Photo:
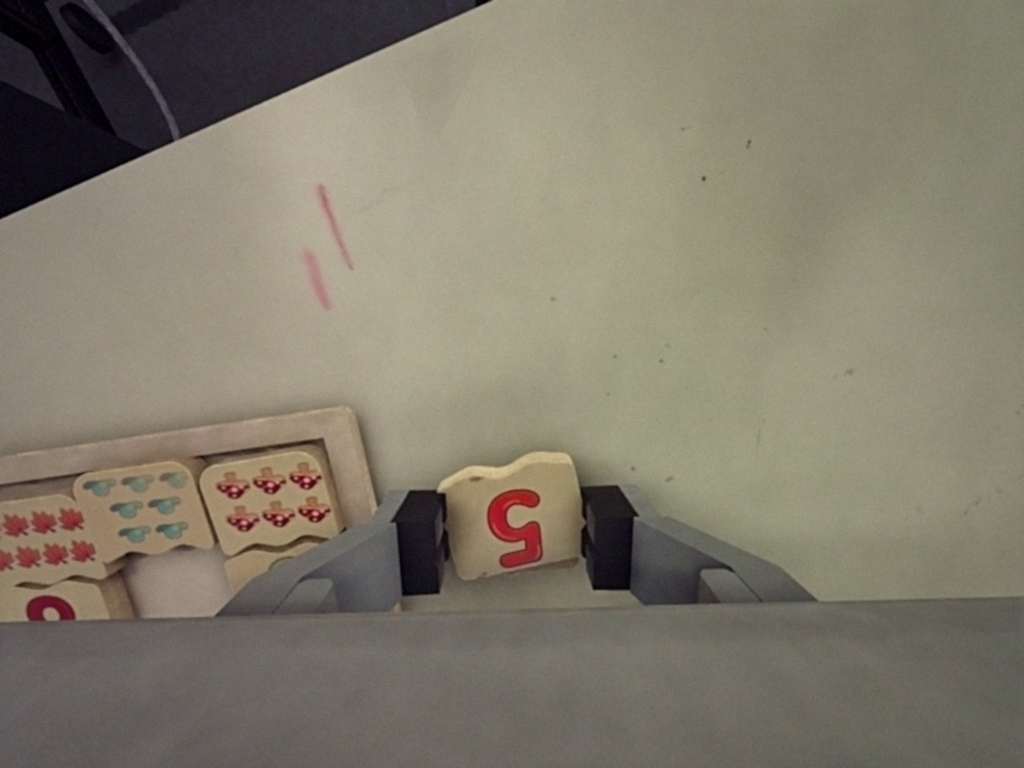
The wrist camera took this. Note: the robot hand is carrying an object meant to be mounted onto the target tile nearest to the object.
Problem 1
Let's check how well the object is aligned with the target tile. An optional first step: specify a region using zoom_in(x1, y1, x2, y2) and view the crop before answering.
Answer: zoom_in(370, 360, 680, 670)
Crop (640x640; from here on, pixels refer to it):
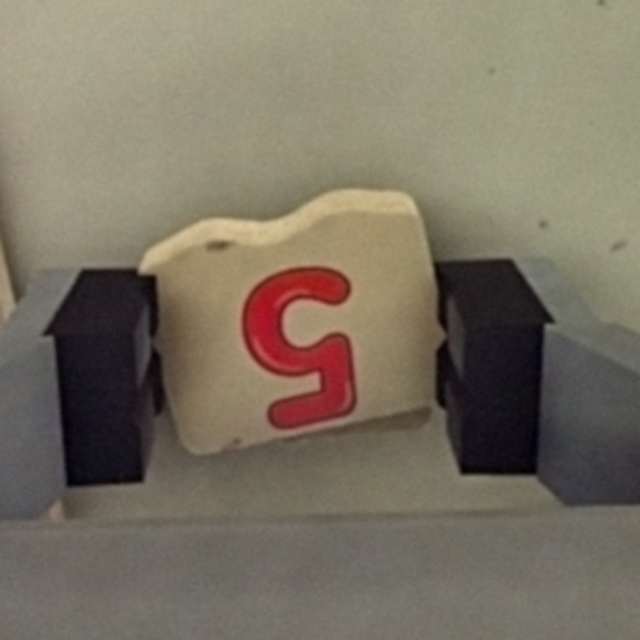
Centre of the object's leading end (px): (296, 304)
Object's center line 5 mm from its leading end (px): (296, 326)
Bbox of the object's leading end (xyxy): [135, 173, 450, 425]
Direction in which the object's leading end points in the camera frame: [-0.01, -0.18, 0.98]
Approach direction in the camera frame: [0.00, -0.17, 0.99]
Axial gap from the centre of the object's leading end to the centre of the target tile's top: 3 mm
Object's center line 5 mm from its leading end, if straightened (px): (296, 325)
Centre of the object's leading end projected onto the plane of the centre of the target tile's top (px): (296, 291)

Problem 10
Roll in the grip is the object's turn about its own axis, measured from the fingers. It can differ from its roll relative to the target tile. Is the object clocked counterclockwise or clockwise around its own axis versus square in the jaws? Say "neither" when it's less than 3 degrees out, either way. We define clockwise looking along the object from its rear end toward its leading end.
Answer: Counterclockwise

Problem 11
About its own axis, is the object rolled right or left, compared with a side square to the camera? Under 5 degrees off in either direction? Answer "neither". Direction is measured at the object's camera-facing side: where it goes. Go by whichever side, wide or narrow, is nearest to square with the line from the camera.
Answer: Left

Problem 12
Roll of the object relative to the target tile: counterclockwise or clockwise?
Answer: Counterclockwise

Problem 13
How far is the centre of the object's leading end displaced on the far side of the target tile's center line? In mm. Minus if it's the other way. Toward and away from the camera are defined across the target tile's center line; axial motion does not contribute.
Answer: -9

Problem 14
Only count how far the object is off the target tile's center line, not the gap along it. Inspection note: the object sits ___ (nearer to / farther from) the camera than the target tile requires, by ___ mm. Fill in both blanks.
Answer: Nearer to, 9 mm
